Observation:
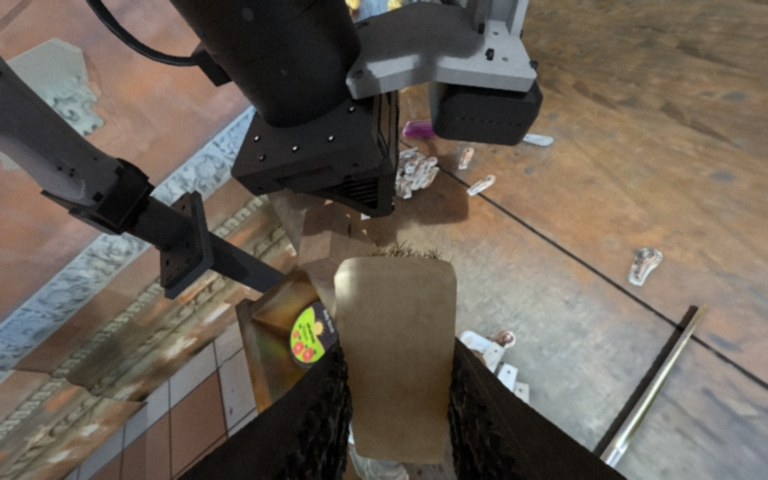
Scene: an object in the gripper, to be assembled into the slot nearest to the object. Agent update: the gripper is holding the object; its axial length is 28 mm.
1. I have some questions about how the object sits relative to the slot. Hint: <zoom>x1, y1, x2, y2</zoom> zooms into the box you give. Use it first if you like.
<zoom>310, 200, 410, 300</zoom>
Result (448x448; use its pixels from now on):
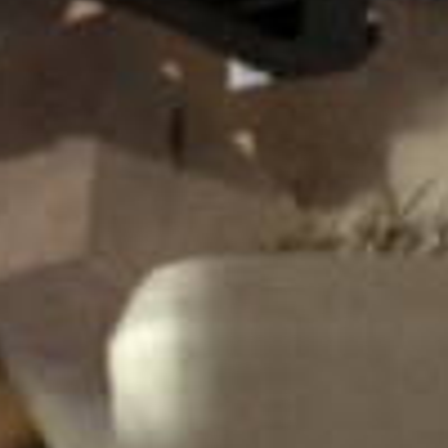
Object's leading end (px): [230, 69]
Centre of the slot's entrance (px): [176, 135]
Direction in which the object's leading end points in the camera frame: [-0.90, 0.23, 0.36]
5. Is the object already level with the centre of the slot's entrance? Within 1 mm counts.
No
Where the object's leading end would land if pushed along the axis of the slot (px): [168, 88]
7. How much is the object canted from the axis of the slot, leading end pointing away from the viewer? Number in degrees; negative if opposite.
0.3
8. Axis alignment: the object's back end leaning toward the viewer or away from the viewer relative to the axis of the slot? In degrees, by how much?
Toward, 0.3°
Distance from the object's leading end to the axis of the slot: 0.0086 m
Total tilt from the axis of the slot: 0.4°
